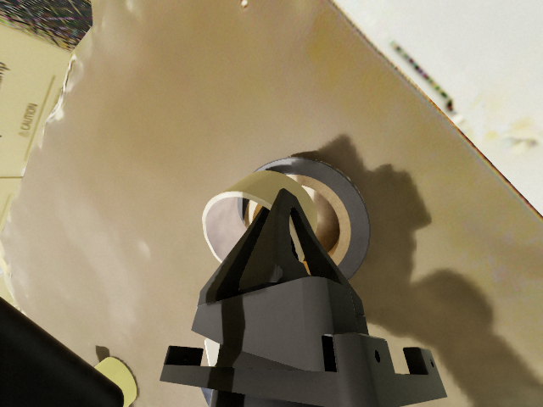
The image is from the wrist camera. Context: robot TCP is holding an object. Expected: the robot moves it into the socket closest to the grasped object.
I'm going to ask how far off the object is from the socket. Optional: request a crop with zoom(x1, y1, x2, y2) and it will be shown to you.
zoom(180, 130, 370, 320)
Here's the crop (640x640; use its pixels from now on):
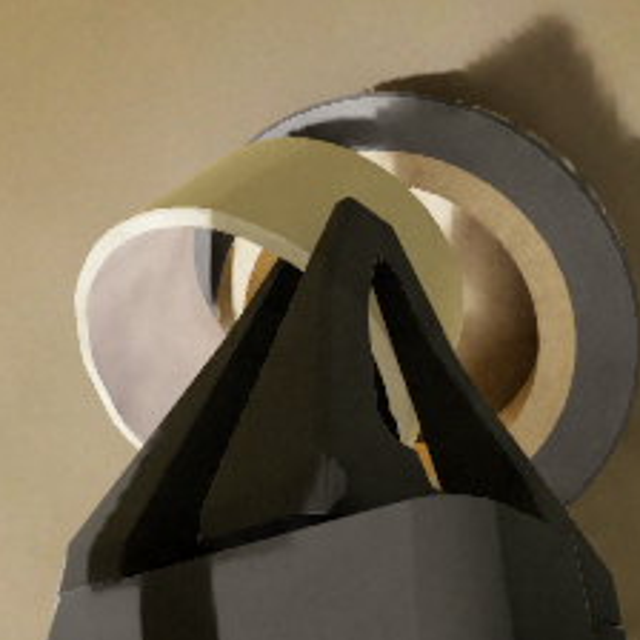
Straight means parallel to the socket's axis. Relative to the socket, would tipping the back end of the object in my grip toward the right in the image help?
Yes
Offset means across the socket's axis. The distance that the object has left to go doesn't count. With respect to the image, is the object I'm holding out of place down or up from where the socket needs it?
up
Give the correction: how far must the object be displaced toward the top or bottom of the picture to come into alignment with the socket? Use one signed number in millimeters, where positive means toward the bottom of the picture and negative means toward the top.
+17.1 mm
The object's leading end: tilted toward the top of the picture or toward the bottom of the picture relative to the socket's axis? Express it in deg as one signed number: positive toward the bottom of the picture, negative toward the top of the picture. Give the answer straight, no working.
-17
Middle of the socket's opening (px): [380, 335]
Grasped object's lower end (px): [312, 284]
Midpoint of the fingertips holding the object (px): [345, 225]
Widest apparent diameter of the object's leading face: 309 px
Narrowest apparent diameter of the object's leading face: 241 px
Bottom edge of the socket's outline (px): [377, 476]
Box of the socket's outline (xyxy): [243, 184, 539, 477]
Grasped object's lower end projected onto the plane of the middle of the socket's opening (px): [328, 274]
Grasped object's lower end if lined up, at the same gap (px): [367, 349]
